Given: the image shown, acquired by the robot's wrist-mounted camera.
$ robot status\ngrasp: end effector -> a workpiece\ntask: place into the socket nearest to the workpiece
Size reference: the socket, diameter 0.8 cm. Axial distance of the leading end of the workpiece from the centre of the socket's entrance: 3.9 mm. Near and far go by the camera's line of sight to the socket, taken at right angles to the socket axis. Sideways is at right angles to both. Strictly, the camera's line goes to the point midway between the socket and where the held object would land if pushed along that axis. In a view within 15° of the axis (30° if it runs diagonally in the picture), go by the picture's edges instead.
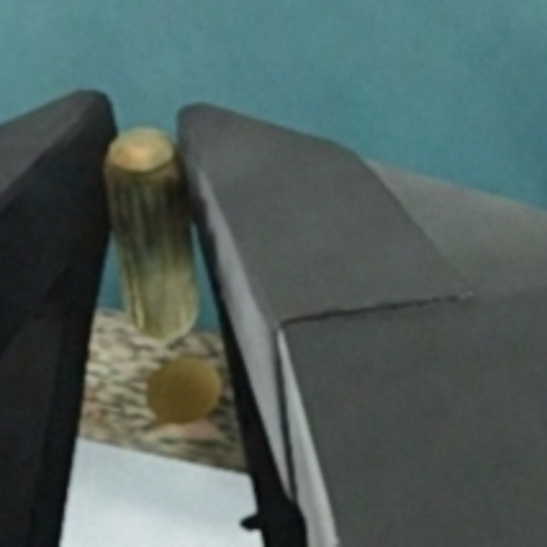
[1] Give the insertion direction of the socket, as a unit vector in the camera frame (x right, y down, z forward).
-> [0.21, 0.60, 0.77]
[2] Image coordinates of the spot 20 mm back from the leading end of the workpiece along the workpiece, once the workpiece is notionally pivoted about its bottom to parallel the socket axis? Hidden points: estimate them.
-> (117, 209)
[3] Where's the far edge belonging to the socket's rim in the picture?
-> (169, 360)
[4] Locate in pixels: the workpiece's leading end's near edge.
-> (175, 344)
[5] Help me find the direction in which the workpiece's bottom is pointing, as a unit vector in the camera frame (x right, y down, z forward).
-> [0.08, 0.72, 0.68]
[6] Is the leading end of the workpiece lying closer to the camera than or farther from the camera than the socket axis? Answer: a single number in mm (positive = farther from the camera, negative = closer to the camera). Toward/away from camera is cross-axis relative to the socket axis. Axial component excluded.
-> 6.4
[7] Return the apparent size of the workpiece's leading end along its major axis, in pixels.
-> 68 px
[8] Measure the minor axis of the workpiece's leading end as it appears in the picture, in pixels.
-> 51 px
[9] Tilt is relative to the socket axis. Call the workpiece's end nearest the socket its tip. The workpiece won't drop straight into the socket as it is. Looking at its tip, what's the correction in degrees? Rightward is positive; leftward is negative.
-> +10°
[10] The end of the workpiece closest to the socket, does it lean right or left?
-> It leans left.
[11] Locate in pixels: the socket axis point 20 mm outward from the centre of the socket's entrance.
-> (137, 287)
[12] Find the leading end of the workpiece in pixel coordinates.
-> (164, 320)
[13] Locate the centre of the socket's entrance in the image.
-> (182, 390)
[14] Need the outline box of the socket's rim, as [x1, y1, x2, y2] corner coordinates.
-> [144, 357, 220, 425]
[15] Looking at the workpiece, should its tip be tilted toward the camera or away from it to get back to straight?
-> away
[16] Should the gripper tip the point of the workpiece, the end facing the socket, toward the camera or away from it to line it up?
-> Away from it
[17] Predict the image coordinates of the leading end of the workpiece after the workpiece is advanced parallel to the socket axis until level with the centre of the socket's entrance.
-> (172, 339)
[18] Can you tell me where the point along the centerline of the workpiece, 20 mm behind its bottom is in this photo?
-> (146, 183)
